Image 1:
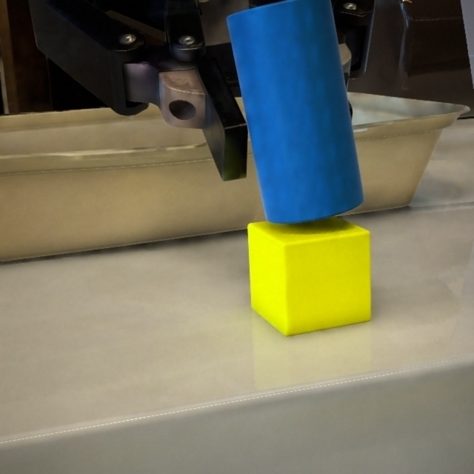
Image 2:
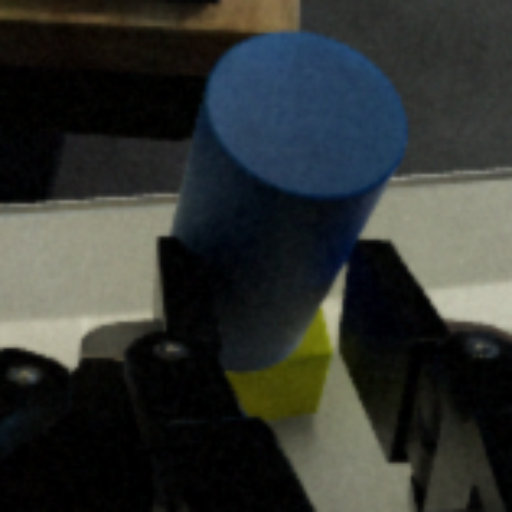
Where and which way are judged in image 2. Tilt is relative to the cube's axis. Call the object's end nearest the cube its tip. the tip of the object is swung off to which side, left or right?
left

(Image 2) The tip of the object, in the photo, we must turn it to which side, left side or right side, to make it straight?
right

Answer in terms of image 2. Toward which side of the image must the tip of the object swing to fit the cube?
Right

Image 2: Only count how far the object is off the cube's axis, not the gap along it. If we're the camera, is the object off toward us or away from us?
toward us

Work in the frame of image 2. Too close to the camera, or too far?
Too close.

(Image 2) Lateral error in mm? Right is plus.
-3.1 mm

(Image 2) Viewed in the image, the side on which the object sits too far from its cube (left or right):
Left

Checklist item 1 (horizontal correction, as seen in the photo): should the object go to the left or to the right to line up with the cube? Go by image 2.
Right

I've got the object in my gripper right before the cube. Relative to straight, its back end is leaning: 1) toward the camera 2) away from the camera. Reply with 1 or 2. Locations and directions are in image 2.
1

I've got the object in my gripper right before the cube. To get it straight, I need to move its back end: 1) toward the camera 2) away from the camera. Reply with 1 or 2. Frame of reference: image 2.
2
